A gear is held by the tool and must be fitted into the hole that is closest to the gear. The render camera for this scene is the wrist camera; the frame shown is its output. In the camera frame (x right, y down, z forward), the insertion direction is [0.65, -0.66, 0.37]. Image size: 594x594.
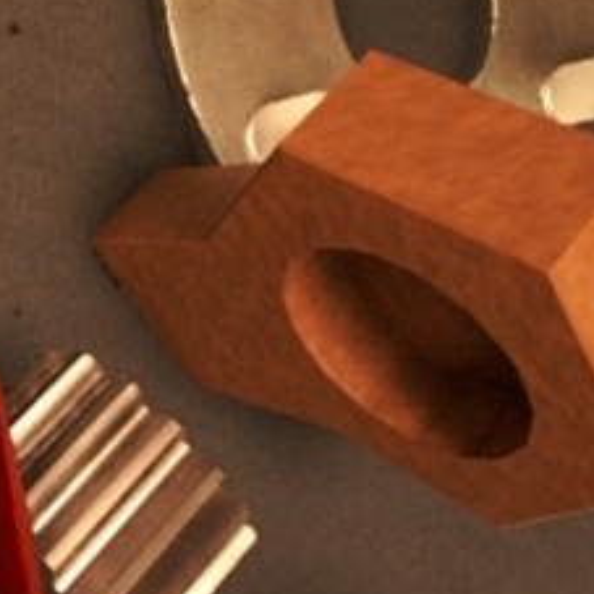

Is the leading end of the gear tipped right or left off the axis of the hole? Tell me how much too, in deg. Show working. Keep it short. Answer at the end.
Leading end at (143, 448)
20 mm back along its center line: (51, 548)
If it were straight, that would be at (51, 548)
The difference has a component of 0.4 px right
At about 7.06 px/mm, that's 0.4 / 7.06 = 0.1 mm
Its tail end leans asin(0.1 / 20) = 0° that way
So: 0°
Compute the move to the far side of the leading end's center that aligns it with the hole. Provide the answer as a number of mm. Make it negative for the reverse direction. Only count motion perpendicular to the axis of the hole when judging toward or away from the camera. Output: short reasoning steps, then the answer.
Leading end at (143, 448), hole at (399, 357)
Gap along the axis ≈ 34.5 mm
Pushed straight in, it lands at (282, 295)
Its miss has a component of 27.7 px to the far side
Scale that way ≈ 3.03 px/mm
Offset = 27.7 / 3.03 = 9.1 mm
So: -9.1
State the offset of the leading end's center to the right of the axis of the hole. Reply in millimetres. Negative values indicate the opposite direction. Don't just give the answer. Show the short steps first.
Leading end at (143, 448), hole at (399, 357)
Gap along the axis ≈ 34.5 mm
Pushed straight in, it lands at (282, 295)
Its miss has a component of 129.0 px left
Scale that way ≈ 6.51 px/mm
Offset = 129.0 / 6.51 = 19.8 mm
So: -19.8
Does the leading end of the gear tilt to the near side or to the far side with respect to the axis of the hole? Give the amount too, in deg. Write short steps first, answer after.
If it were straight, the gear would be seen about 74° from end-on
It's seen about 74° from end-on
Its tail end leans 74 - 74 = 0°
So: 0°
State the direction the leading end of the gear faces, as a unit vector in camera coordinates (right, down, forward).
[0.65, -0.66, 0.37]
